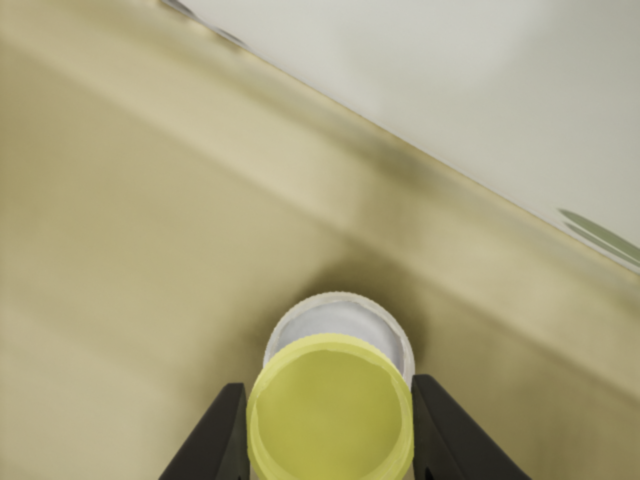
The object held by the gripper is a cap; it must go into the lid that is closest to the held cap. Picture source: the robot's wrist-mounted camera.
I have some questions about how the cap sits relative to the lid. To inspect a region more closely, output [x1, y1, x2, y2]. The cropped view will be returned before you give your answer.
[110, 100, 490, 480]
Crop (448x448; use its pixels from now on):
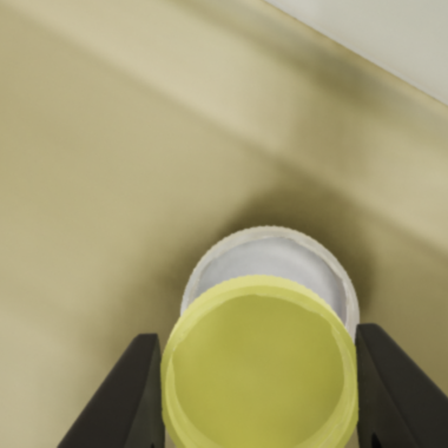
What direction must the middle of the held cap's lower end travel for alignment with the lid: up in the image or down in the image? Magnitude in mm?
Down, 4.3 mm
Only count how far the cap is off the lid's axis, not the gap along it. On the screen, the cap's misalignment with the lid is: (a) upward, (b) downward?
(a) upward
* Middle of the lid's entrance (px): (270, 320)
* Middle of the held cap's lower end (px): (258, 366)
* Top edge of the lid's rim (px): (270, 235)
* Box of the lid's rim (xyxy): [185, 235, 354, 404]
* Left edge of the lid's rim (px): (184, 320)
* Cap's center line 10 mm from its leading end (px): (260, 386)
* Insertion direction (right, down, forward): [-0.02, -0.04, 1.00]
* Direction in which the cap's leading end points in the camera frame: [-0.01, -0.03, 1.00]
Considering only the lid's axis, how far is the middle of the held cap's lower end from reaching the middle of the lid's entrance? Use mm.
Hard to tell from nearly end-on: roughly 39 to 57 mm. A side view would help.
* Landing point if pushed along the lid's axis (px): (251, 300)
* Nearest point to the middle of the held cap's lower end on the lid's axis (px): (284, 393)
